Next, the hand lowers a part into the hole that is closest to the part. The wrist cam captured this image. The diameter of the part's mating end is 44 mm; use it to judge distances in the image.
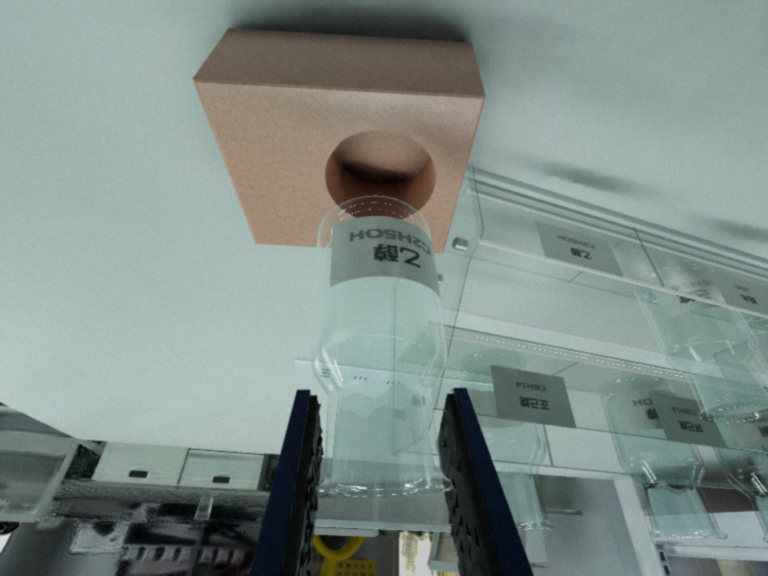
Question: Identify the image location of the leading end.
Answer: (373, 235)
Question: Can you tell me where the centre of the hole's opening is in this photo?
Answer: (379, 182)
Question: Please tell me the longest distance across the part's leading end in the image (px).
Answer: 110 px
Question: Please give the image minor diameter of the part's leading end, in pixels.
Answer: 73 px
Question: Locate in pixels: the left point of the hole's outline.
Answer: (323, 178)
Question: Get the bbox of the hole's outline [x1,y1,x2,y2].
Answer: [325, 129, 435, 221]
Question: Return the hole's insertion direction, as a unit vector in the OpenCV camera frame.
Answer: [0.03, -0.82, 0.57]
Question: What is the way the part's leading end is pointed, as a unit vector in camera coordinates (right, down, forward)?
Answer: [-0.04, -0.84, 0.53]
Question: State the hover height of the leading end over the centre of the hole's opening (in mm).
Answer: 20.4 mm
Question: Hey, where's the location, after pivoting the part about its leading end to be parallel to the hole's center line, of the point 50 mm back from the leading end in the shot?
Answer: (365, 351)
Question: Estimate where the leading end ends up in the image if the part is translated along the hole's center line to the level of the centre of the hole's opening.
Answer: (376, 200)
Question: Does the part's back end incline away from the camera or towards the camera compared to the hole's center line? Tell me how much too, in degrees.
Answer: away, 2.5°
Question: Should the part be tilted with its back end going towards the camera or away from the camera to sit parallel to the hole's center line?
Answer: towards
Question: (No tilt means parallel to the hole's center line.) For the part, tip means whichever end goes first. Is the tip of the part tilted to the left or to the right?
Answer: The tip is tilted to the left.
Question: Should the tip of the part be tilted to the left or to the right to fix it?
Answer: The tip should be tilted to the right.
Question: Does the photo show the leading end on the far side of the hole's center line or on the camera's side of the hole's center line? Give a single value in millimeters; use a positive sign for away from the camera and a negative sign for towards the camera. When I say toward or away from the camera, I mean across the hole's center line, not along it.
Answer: 9.8
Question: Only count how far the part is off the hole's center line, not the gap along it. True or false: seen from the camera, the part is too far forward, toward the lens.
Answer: False
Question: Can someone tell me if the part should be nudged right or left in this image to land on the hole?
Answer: It should be nudged right.
